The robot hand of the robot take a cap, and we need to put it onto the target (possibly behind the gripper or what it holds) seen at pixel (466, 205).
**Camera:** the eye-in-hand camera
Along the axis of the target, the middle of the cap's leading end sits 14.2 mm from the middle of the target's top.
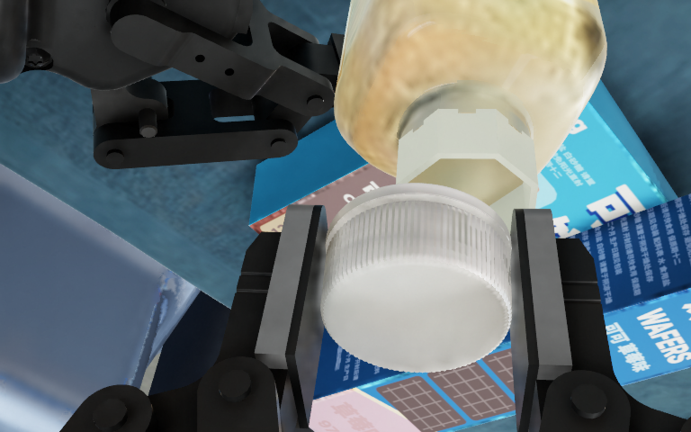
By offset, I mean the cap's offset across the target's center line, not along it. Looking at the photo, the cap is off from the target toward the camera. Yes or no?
Yes

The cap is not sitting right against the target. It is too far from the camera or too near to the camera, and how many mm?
Too near to the camera, by 2 mm.

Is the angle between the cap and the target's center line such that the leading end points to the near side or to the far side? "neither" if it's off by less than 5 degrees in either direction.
neither

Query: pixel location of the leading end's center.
(417, 249)

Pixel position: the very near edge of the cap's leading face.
(415, 181)

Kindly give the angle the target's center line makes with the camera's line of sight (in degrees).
44 degrees

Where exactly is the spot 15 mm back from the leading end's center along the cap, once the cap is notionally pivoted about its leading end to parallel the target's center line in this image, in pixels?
(415, 308)

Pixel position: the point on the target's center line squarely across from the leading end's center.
(467, 255)

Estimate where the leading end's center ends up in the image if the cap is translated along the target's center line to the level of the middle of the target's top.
(419, 200)

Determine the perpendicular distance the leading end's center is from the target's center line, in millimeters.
10 mm

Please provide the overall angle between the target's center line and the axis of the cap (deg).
1 degree
